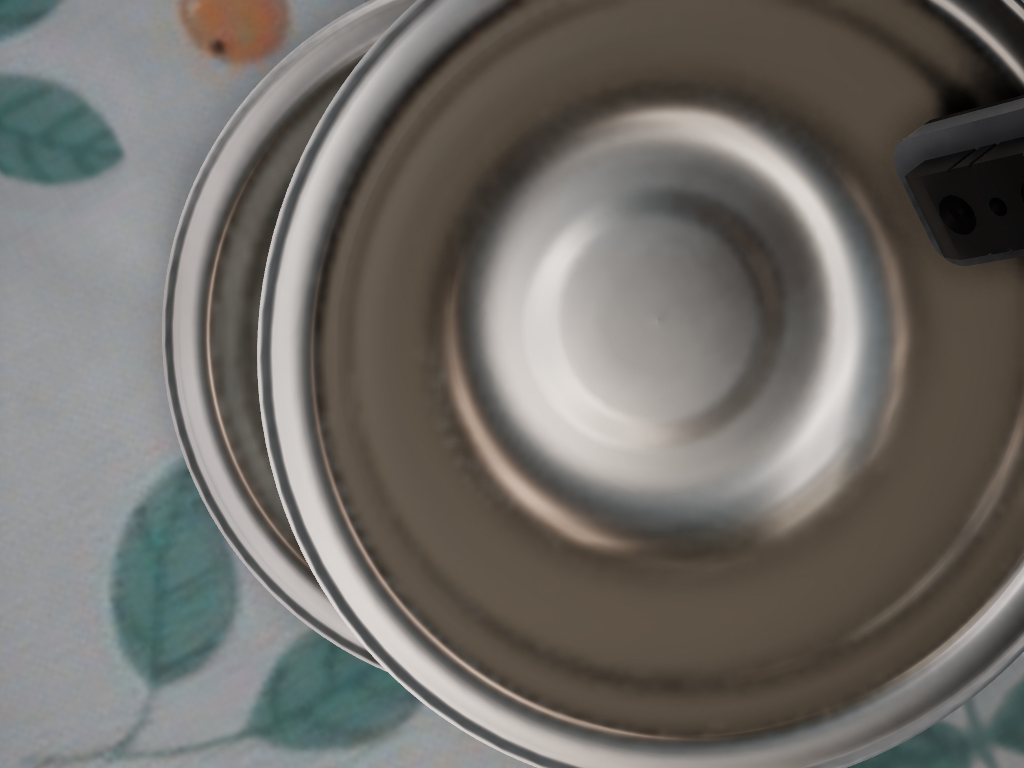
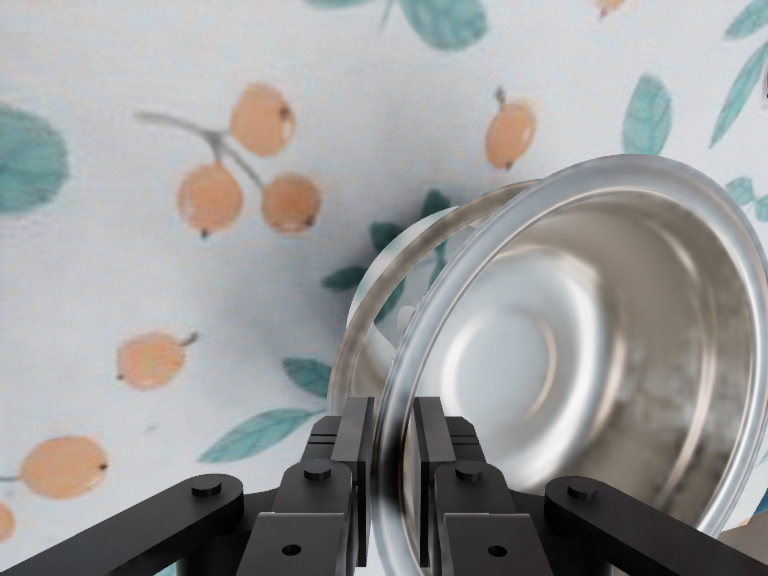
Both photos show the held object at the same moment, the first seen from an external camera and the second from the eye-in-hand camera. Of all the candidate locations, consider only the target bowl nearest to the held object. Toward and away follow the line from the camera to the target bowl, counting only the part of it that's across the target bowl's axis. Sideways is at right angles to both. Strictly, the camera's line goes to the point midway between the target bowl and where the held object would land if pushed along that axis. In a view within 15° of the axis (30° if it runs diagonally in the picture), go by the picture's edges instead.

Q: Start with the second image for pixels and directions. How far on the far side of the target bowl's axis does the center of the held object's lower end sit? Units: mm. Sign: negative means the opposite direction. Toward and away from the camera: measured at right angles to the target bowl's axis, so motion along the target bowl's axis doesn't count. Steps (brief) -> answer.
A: Leading end at (500, 371), target bowl at (502, 359)
Gap along the axis ≈ 19.1 mm
Pushed straight in, it lands at (466, 339)
Its miss has a component of 39.3 px nearer to the camera
Scale that way ≈ 1.93 px/mm
Offset = 39.3 / 1.93 = 20.4 mm
Answer: -20.4
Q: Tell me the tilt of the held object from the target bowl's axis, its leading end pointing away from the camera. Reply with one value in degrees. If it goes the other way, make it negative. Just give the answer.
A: +12
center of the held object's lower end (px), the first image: (655, 318)
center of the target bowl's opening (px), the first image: (533, 325)
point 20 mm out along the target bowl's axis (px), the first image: (533, 312)
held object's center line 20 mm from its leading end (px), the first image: (682, 333)
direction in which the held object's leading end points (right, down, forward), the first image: [-0.14, -0.16, 0.98]
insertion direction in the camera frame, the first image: [0.02, 0.08, 1.00]
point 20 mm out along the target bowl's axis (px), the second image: (538, 392)
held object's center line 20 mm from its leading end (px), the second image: (543, 393)
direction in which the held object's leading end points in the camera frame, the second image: [-0.45, -0.19, 0.87]
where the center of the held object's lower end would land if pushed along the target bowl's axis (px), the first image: (649, 330)
